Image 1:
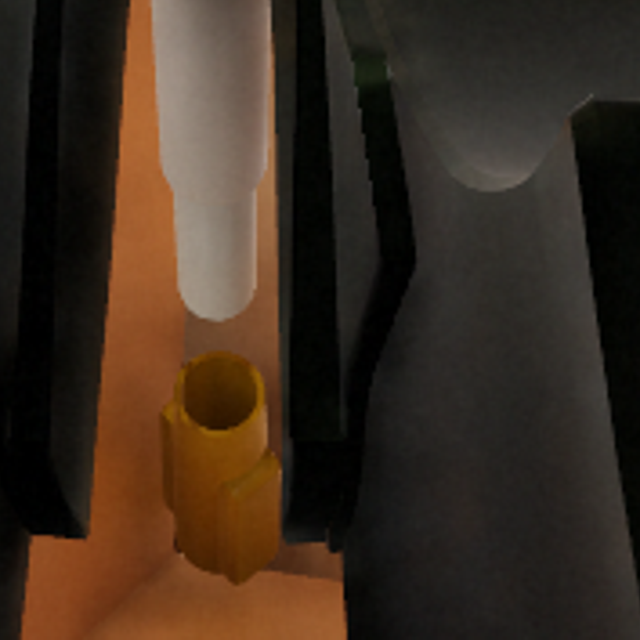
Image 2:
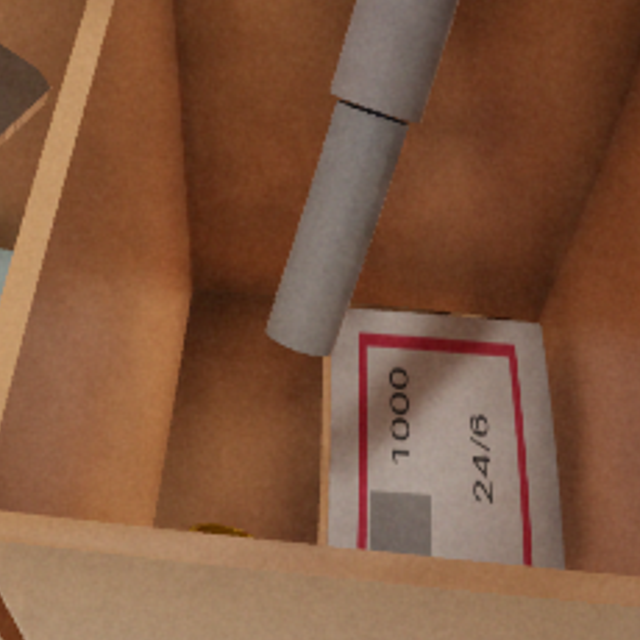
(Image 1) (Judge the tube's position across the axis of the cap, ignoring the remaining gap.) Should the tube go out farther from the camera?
Yes
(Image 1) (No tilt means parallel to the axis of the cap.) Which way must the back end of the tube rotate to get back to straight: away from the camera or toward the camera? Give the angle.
Away from the camera, 9°
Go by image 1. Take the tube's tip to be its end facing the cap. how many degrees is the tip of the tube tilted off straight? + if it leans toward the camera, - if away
-9°
